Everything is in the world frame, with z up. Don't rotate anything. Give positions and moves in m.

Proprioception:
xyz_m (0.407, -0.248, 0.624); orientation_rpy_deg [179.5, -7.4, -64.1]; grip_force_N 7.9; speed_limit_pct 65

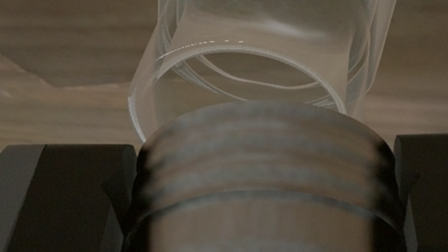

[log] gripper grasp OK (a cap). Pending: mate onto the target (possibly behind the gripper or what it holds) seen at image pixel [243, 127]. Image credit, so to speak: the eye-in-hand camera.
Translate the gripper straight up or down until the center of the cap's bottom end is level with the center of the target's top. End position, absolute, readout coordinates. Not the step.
(0.407, -0.248, 0.620)
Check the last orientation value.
[179.5, -7.4, -64.1]
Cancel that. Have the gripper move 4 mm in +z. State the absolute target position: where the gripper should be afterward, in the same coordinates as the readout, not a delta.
(0.407, -0.248, 0.628)
